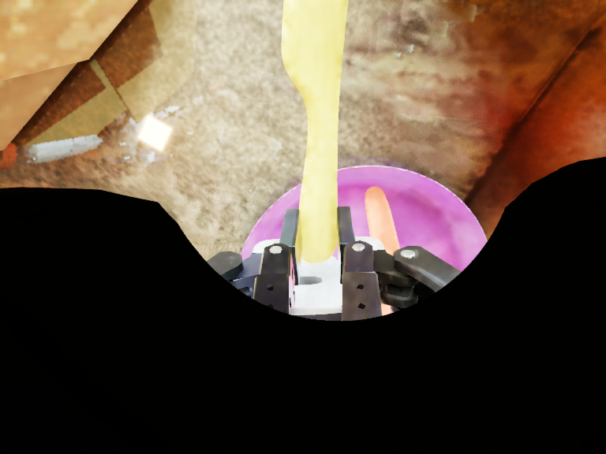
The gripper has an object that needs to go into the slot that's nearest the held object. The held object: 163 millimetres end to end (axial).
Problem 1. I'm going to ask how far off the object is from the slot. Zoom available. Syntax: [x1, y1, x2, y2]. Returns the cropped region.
[220, 110, 420, 310]
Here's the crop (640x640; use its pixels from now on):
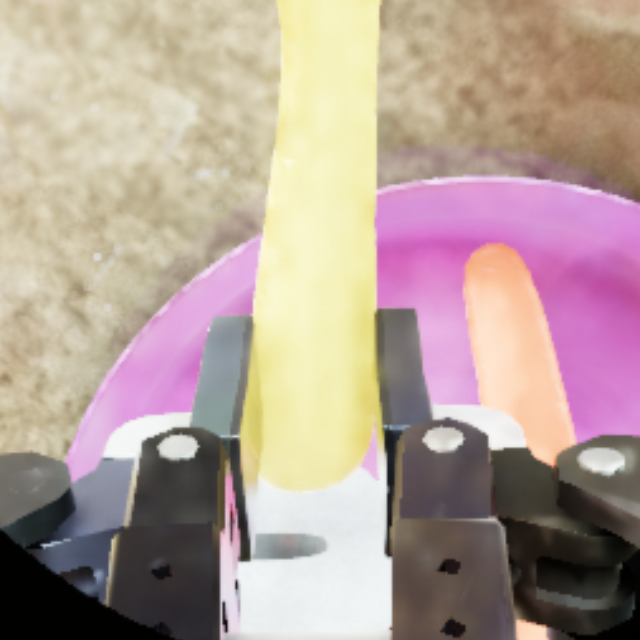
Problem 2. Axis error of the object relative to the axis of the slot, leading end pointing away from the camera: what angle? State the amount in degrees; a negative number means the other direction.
-2
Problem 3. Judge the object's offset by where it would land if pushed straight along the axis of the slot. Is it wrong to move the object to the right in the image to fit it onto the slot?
Yes
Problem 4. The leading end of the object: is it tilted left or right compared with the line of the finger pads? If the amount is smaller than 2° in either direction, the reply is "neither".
left
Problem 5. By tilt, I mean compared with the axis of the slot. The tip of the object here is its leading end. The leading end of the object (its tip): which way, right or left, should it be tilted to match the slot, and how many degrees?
Left, 4°
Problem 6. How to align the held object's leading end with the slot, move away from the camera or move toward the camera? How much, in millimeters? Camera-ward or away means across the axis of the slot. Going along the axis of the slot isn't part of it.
away, 0.5 mm
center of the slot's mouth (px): [266, 546]
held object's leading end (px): [306, 489]
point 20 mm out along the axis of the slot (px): [272, 479]
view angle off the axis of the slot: 37°
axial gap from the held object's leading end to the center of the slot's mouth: 18.6 mm
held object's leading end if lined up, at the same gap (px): [271, 484]
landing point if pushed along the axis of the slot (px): [298, 552]
